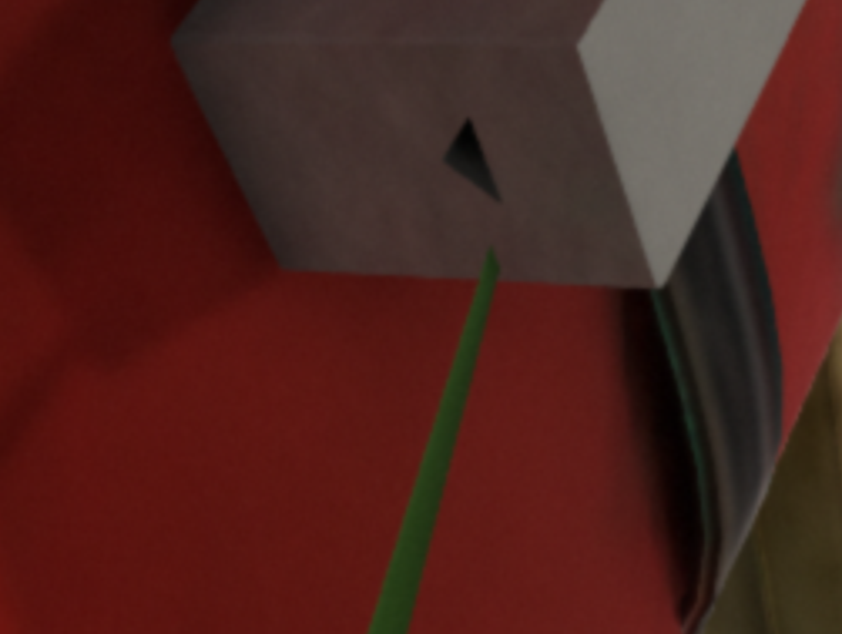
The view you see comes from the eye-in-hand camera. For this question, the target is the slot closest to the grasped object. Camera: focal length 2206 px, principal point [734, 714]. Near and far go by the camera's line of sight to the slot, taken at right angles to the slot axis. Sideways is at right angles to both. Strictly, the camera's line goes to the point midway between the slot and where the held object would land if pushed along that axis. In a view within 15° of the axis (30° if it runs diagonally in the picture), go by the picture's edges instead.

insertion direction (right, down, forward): [0.32, -0.78, 0.54]
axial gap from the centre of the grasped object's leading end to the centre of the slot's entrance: 3.5 mm

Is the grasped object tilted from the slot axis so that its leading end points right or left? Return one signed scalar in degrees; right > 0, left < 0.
-9
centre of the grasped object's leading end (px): [492, 256]

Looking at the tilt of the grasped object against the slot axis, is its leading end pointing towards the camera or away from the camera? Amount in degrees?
8° away

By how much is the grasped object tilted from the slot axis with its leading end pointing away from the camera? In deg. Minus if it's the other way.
8
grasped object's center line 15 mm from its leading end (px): [440, 431]

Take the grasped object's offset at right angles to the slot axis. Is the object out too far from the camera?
Yes

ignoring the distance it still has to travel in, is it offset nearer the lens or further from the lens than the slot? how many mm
further from the lens, 1.9 mm
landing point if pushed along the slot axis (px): [513, 217]
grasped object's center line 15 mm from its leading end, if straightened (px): [392, 432]
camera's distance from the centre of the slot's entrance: 13.8 cm
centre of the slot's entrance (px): [463, 161]
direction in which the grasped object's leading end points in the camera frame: [0.12, -0.78, 0.61]

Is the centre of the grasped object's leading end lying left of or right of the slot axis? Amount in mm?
4.2 mm right

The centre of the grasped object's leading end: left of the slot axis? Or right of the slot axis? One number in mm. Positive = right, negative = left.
4.2
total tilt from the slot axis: 12°
